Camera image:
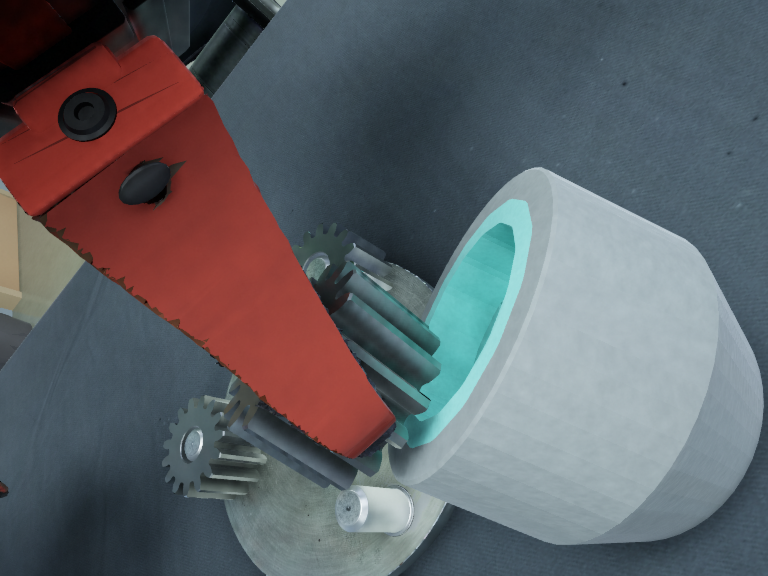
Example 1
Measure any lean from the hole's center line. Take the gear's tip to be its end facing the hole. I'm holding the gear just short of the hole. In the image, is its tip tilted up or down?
Down
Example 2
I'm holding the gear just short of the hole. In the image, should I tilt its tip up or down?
Up
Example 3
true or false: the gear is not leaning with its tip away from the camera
false
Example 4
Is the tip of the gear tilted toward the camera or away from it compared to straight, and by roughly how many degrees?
Away from the camera, 16°
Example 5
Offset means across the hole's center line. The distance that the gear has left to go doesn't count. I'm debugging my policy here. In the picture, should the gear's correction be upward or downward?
Upward
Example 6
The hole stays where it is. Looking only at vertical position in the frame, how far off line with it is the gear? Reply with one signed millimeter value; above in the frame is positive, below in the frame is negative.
-24.7 mm
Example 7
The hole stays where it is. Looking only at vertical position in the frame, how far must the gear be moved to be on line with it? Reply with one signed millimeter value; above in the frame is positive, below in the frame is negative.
+24.7 mm
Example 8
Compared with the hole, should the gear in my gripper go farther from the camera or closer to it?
It should go closer to the camera.
